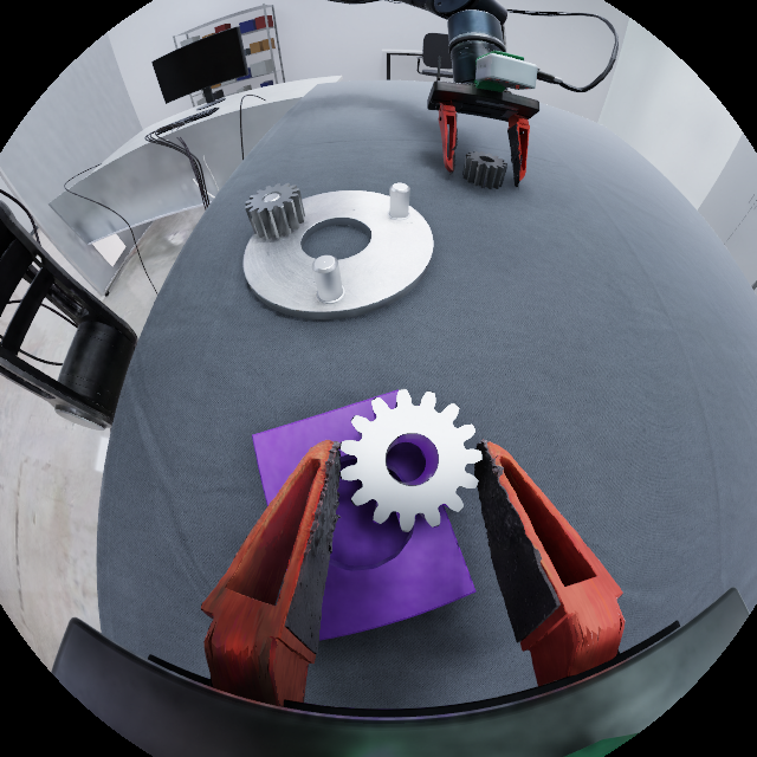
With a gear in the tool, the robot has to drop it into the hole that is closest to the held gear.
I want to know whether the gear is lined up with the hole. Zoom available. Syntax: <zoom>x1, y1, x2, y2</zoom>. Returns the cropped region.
<zoom>240, 300, 560, 620</zoom>
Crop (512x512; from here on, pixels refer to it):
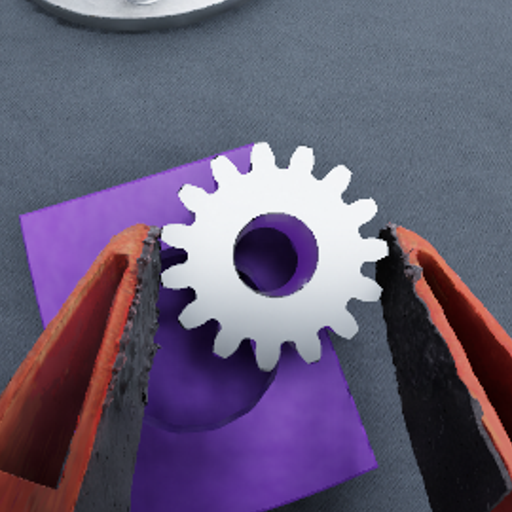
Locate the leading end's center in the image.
(265, 259)
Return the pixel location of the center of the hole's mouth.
(184, 340)
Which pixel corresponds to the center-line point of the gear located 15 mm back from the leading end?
(270, 257)
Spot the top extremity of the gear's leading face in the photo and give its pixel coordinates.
(263, 169)
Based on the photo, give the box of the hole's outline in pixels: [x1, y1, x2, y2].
[90, 246, 281, 432]
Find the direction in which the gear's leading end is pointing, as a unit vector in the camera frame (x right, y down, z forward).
[0.01, 0.30, 0.95]
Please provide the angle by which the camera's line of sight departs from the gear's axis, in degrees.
5
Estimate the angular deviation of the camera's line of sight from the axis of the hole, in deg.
5
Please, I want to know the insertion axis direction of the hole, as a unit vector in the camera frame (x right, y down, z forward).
[0.01, 0.43, 0.91]
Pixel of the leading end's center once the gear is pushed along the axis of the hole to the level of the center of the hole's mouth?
(263, 263)
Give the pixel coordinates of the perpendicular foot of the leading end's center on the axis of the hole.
(182, 340)
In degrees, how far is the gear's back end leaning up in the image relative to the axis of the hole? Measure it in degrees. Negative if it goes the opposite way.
-8
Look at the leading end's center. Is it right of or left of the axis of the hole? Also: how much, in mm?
18.7 mm right
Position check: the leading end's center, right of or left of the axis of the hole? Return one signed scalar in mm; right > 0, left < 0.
18.7
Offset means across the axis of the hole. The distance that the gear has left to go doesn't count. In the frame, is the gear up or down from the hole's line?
It's up from the line in the frame.
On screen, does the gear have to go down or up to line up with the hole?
Down
